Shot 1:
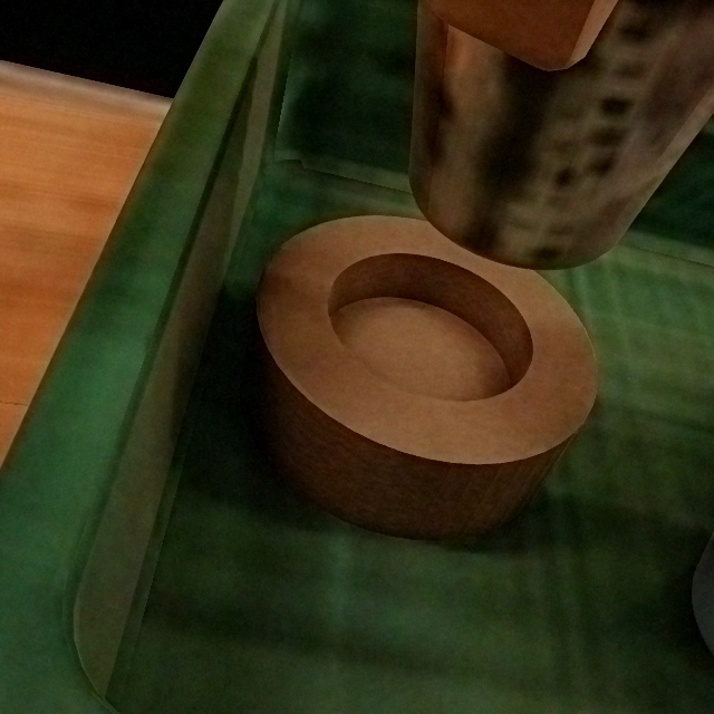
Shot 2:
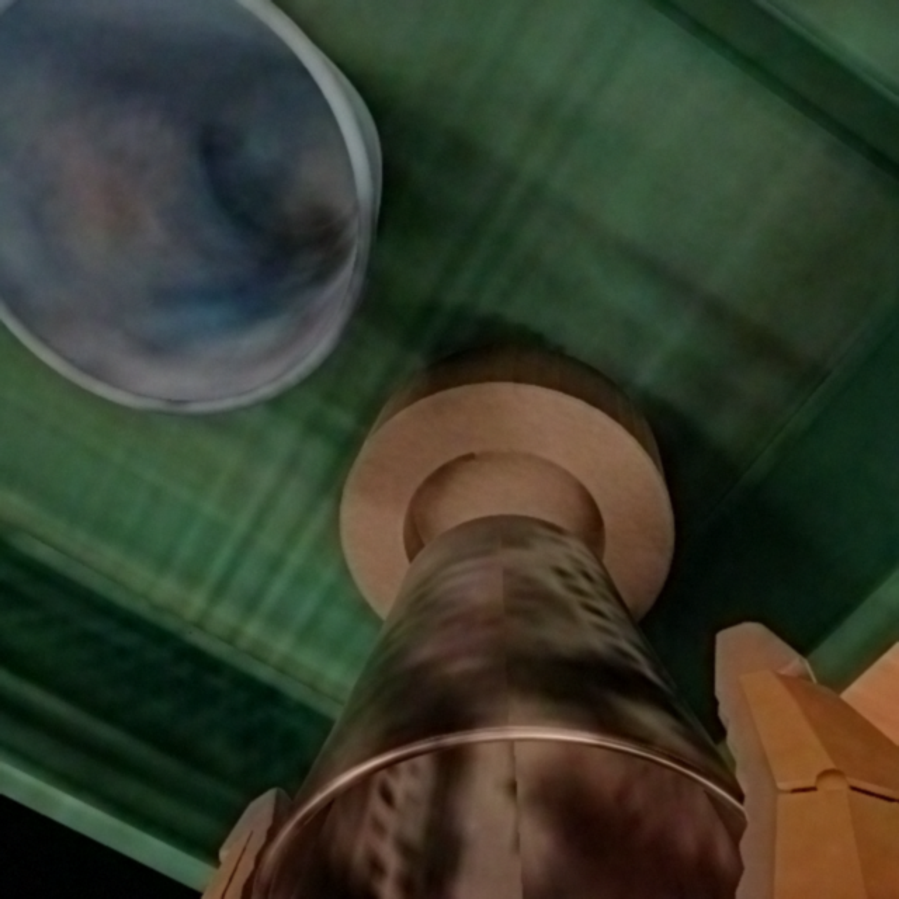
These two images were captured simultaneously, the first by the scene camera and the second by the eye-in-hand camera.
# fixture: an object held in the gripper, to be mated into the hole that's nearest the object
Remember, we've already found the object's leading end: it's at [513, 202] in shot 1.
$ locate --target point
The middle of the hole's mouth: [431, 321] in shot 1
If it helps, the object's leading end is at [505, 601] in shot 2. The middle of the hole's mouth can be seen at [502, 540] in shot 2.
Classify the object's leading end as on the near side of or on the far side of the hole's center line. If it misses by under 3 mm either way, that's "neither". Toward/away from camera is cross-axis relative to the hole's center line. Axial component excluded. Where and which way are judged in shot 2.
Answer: Near side
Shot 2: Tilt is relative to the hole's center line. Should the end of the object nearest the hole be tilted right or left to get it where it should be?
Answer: right
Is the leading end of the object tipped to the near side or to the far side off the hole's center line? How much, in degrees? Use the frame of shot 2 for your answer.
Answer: 1.2 degrees to the far side
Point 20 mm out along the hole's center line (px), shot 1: [456, 260]
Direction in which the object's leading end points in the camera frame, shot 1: [-0.15, 0.67, 0.73]
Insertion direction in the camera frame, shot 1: [-0.23, 0.70, 0.68]
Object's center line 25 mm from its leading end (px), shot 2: [509, 679]
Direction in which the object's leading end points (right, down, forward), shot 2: [0.03, -0.41, 0.91]
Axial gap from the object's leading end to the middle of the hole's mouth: 46.4 mm
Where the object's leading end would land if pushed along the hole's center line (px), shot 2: [517, 498]
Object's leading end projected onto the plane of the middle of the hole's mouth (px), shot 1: [445, 359]
